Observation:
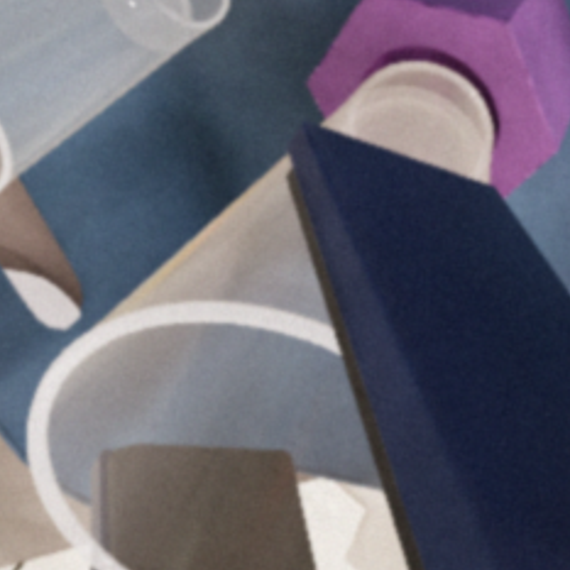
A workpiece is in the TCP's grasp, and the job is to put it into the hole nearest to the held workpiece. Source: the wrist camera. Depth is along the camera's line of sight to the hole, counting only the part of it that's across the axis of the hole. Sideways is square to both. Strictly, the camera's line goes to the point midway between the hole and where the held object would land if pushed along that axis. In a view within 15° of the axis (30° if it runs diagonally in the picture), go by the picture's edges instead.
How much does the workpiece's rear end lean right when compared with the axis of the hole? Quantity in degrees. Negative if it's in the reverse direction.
4
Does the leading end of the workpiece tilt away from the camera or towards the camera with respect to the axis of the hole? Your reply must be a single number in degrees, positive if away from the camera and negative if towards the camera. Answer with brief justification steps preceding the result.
If it were straight, the workpiece would be seen about 37° from end-on
It's seen about 22° from end-on
Its rear end leans 37 - 22 = 15° towards the camera, so its leading end points away from the camera
Answer: 15
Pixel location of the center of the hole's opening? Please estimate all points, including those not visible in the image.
[426, 117]
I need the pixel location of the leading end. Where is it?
[419, 133]
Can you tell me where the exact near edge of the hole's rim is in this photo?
[465, 64]
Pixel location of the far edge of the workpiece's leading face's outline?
[382, 187]
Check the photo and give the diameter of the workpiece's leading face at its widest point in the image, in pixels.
149 px
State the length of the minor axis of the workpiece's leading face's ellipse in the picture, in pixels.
137 px
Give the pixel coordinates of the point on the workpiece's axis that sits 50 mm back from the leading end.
[372, 235]
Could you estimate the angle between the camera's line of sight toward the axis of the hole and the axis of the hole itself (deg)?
36 degrees
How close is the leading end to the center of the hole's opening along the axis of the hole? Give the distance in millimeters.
6.8 mm
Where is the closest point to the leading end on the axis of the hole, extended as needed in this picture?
[416, 131]
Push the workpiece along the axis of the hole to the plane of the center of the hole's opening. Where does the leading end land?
[429, 118]
